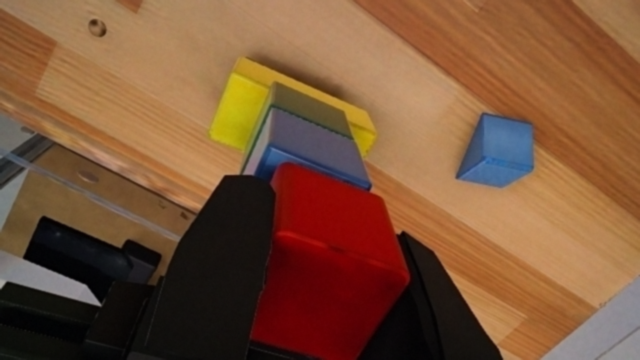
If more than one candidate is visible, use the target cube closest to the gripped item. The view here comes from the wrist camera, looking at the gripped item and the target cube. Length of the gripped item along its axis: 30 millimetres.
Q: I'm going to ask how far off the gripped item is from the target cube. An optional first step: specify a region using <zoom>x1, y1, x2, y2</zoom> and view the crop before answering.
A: <zoom>110, 50, 420, 360</zoom>
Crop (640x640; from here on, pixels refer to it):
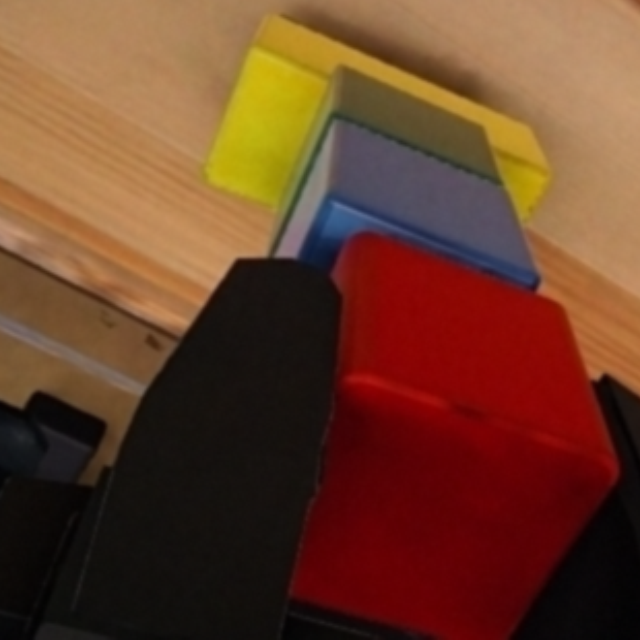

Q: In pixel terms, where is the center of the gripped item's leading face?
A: (418, 358)

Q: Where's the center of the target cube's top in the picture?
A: (390, 333)

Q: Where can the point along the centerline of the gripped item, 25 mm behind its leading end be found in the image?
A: (427, 493)

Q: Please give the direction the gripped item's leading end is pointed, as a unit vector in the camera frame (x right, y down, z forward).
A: [-0.05, -0.47, 0.88]

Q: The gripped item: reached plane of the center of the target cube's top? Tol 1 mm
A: Yes

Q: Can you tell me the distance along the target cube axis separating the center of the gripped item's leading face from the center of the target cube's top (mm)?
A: 0 mm

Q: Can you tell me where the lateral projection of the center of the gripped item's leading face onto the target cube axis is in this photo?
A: (390, 335)

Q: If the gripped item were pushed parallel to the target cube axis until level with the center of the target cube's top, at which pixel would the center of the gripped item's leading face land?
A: (418, 356)

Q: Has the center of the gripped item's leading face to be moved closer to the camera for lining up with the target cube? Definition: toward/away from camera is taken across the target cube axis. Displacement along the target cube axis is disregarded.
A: Yes

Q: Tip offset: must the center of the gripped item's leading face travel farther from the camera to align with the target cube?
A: No

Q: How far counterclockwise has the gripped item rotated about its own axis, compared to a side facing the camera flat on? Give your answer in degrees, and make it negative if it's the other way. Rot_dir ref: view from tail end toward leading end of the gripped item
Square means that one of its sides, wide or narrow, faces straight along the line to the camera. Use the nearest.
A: -27

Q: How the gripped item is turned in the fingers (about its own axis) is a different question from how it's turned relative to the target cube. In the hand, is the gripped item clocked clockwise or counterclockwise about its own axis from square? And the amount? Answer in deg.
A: Counterclockwise, 1°
